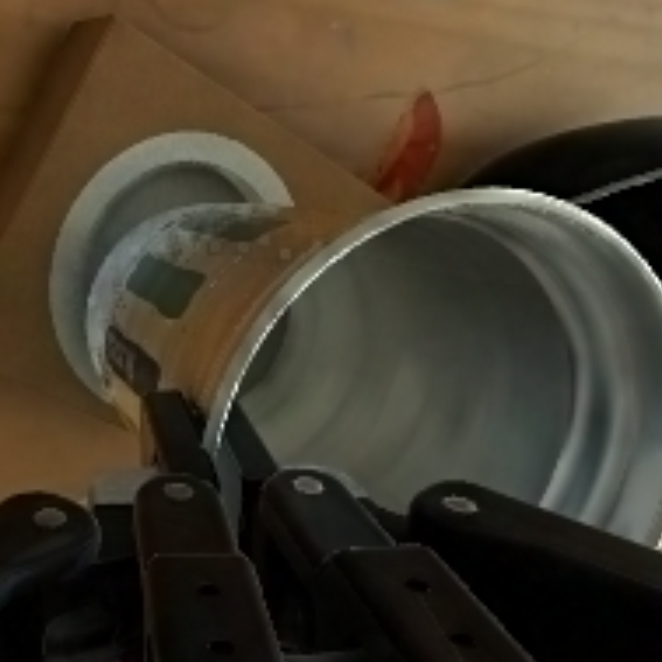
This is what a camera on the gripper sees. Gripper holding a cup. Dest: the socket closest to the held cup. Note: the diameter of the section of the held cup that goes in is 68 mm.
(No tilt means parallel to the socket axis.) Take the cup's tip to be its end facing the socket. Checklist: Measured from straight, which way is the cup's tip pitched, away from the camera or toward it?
The tip is pitched 8° away from the camera.

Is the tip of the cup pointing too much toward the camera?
No

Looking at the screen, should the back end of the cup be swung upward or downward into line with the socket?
upward

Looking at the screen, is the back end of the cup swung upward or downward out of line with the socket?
downward

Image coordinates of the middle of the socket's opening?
[184, 278]

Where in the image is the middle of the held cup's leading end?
[190, 314]

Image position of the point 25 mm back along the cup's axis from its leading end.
[224, 334]

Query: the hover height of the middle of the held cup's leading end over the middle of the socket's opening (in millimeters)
6.6

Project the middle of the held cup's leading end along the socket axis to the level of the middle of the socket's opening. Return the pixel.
[179, 310]
